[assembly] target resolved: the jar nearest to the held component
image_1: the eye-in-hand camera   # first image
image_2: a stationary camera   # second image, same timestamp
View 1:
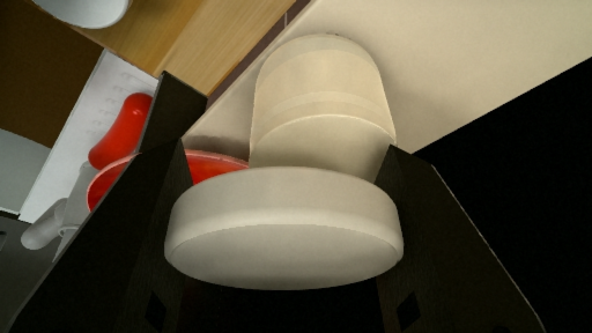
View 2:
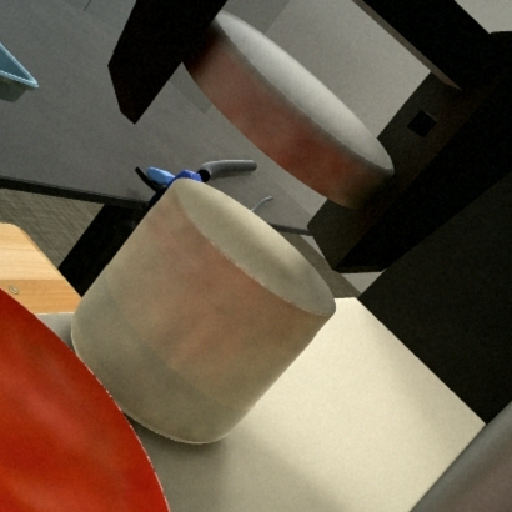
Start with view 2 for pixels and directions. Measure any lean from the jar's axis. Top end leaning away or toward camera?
toward
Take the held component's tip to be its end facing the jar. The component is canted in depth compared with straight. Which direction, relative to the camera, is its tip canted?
Away from the camera
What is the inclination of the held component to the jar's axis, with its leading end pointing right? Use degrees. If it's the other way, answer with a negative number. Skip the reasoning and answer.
-2.4
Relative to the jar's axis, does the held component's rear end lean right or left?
Right
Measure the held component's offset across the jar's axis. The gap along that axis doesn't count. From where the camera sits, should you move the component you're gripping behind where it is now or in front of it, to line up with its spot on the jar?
In front
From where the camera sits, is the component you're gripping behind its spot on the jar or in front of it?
Behind
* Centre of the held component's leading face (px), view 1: (285, 223)
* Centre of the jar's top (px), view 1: (323, 171)
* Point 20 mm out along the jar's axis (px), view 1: (329, 242)
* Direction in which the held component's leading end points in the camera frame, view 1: [-0.02, -0.84, 0.54]
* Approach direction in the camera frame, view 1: [-0.01, -0.78, 0.62]
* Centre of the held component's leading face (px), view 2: (275, 124)
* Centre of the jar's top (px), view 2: (257, 243)
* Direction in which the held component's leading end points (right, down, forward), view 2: [-0.63, 0.69, 0.36]
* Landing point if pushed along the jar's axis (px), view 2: (213, 202)
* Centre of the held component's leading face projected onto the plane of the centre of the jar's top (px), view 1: (286, 154)
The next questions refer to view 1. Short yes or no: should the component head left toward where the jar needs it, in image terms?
No
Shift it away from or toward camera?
Away
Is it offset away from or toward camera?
Toward
